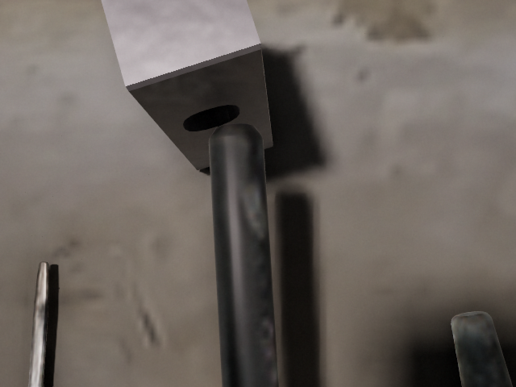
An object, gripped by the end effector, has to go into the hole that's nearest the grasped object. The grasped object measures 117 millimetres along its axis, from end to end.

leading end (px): [235, 127]
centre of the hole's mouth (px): [211, 118]
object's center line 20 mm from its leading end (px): [242, 251]
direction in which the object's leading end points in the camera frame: [-0.06, -0.99, 0.09]
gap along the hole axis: 4.4 mm
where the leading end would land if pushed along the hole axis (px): [227, 102]
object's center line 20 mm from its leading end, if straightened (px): [272, 246]

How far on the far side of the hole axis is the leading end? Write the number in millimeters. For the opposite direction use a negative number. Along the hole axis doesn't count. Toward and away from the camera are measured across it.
-5.4

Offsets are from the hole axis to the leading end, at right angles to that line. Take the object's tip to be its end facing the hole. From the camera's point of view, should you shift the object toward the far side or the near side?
The far side

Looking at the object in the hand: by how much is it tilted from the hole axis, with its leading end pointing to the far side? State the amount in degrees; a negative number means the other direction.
-4.6

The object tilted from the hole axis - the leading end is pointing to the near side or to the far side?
near side

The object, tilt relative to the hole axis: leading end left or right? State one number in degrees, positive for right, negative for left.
13.7

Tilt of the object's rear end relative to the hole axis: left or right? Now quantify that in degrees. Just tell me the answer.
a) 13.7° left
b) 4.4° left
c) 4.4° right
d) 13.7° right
a
